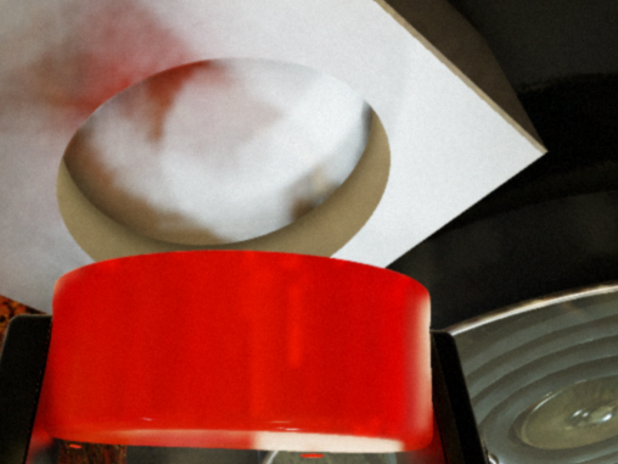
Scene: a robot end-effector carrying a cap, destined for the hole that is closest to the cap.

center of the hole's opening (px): (228, 192)
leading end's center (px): (243, 293)
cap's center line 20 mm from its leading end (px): (238, 425)
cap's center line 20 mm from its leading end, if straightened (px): (260, 405)
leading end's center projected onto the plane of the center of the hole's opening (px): (228, 191)

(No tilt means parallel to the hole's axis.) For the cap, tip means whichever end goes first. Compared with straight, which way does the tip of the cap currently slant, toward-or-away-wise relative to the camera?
Toward the camera

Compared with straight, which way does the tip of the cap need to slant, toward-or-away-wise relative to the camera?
Away from the camera

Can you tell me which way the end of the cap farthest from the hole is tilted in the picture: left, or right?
Left

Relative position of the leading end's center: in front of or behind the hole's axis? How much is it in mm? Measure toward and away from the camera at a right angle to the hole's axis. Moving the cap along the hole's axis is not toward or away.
in front, 0.1 mm

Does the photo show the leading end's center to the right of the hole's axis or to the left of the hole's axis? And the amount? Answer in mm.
0.0 mm
